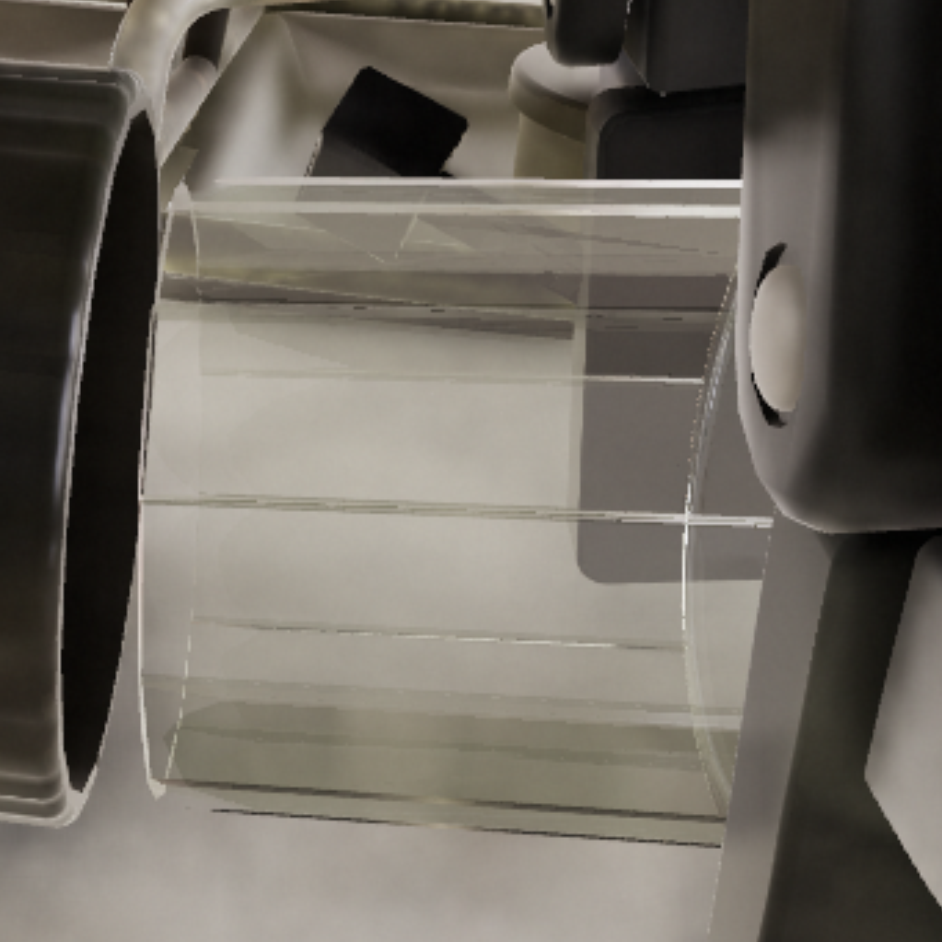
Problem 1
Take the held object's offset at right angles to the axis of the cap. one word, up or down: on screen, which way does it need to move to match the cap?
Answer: up
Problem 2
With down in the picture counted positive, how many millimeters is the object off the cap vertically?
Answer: 1.8 mm
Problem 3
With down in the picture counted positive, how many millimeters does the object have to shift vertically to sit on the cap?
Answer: -1.8 mm
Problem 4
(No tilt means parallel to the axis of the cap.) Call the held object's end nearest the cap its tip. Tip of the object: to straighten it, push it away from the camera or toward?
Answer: Toward
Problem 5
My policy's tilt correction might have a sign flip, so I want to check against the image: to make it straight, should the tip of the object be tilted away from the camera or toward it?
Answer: The tip should be tilted toward the camera.
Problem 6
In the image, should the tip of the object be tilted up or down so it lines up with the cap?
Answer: up
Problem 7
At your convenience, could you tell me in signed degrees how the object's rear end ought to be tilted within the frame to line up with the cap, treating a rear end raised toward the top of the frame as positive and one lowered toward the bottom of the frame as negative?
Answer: -3°
